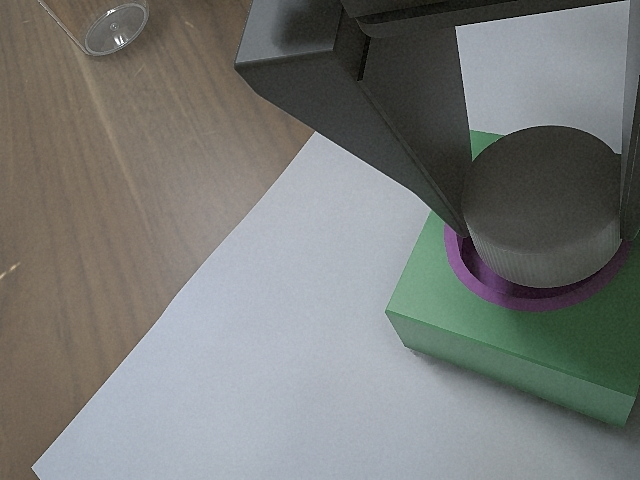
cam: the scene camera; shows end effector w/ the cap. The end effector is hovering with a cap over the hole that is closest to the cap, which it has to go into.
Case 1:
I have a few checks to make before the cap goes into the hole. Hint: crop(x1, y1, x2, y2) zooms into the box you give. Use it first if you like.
crop(320, 100, 640, 420)
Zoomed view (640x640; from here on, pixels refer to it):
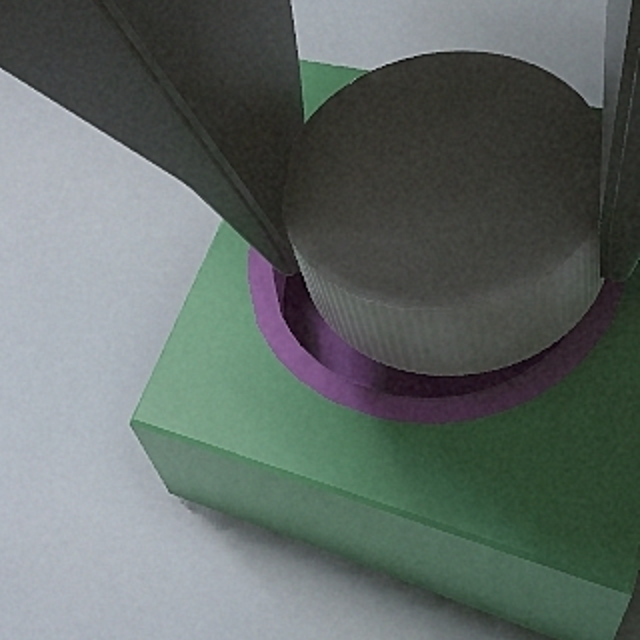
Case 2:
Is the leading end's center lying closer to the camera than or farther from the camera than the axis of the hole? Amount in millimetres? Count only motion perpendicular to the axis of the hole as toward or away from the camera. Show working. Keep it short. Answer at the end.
Leading end at (456, 253), hole at (427, 257)
Gap along the axis ≈ 1.7 mm
Pushed straight in, it lands at (456, 260)
Its miss has a component of 3.7 px closer to the camera
Scale that way ≈ 6.58 px/mm
Offset = 3.7 / 6.58 = 0.6 mm
Answer: Closer, 0.6 mm
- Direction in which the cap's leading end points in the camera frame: [0.39, 0.50, 0.78]
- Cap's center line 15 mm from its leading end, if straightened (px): (455, 188)
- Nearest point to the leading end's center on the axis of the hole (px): (426, 250)
